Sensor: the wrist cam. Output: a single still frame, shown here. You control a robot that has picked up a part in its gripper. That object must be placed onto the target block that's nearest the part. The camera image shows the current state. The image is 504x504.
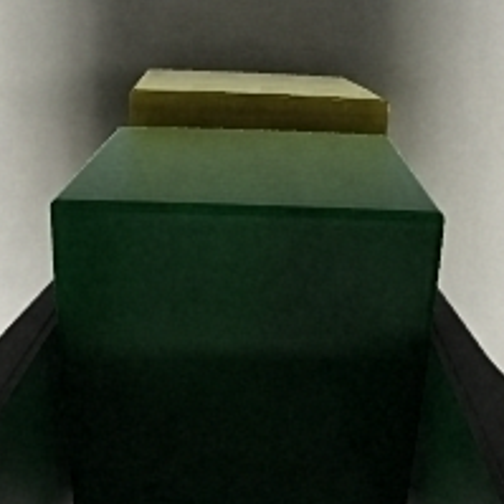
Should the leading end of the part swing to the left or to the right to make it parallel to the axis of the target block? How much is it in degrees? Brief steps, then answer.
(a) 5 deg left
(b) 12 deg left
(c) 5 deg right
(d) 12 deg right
Leading end at (249, 257)
50 mm back along its center line: (241, 385)
If it were straight, that would be at (271, 372)
The difference has a component of 31.7 px to the left
At about 7.48 px/mm, that's 31.7 / 7.48 = 4.2 mm
Its back end leans asin(4.2 / 50) = 5° that way, so its leading end points to the right
Answer: a
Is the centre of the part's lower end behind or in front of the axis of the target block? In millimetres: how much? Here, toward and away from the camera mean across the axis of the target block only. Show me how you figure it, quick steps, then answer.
Leading end at (249, 257), target block at (255, 221)
Gap along the axis ≈ 5.2 mm
Pushed straight on, it lands at (247, 249)
Its miss has a component of 26.1 px away from the viewer
Scale that way ≈ 4.88 px/mm
Offset = 26.1 / 4.88 = 5.3 mm
Answer: Behind, 5.3 mm
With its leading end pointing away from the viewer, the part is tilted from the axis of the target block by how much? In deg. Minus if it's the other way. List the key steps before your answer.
Leading end at (249, 257)
50 mm back along its center line: (241, 385)
If it were straight, that would be at (271, 372)
The difference has a component of 7.5 px away from the viewer
At about 6.66 px/mm, that's 7.5 / 6.66 = 1.1 mm
Its back end leans asin(1.1 / 50) = 1° that way, so its leading end points toward the viewer
Answer: -1
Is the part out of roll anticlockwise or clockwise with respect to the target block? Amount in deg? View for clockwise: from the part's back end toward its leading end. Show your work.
Across its leading end, its midline runs from (120, 253) to (379, 262)
Matched to the target block, that would run from (120, 250) to (378, 264)
So it's rolled about 1° anticlockwise
Answer: Anticlockwise, 1 deg
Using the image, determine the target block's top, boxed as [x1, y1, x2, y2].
[126, 88, 391, 341]
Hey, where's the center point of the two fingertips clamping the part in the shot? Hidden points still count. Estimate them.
(242, 261)
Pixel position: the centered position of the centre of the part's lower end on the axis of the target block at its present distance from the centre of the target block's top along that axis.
(256, 228)
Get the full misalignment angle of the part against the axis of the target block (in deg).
5 deg
